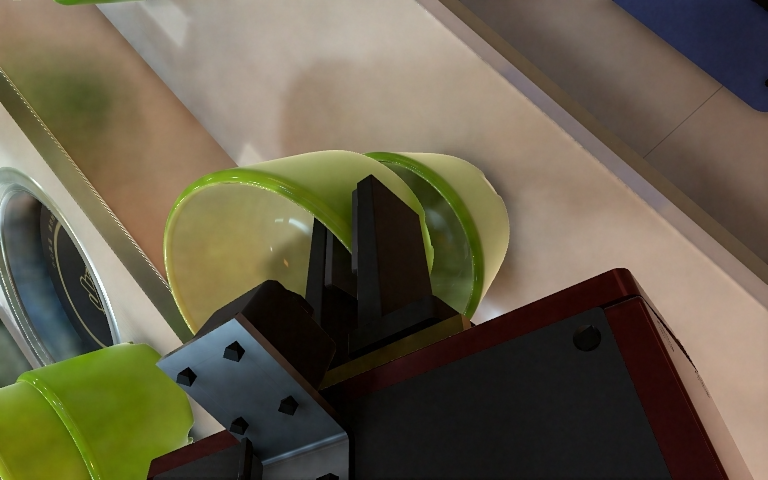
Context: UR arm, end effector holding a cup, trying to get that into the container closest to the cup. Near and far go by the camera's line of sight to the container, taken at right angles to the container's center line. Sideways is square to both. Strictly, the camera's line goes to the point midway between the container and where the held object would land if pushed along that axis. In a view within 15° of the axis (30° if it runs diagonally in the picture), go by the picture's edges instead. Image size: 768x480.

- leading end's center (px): (350, 236)
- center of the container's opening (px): (382, 258)
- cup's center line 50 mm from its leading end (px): (294, 284)
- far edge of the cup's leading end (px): (296, 266)
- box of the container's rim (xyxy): [310, 162, 471, 345]
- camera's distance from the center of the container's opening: 24.9 cm
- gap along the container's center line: 13.1 mm
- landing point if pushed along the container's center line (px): (365, 229)

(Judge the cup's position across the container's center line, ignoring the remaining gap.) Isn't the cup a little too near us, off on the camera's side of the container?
No

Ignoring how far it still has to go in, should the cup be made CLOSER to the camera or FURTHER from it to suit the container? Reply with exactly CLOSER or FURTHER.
CLOSER

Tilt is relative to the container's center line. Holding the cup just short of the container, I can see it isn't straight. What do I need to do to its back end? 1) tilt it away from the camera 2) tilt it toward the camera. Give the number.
1

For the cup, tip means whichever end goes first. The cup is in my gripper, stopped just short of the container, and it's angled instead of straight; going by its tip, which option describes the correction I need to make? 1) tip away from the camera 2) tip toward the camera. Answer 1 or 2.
2

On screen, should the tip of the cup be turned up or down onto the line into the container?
down

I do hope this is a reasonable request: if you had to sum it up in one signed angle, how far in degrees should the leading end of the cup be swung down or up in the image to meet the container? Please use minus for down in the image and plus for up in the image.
-10°

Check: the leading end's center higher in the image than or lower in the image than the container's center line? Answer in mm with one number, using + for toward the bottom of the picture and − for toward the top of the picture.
-17.6

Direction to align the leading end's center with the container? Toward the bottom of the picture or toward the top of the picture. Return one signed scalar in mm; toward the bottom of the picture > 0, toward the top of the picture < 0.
17.6
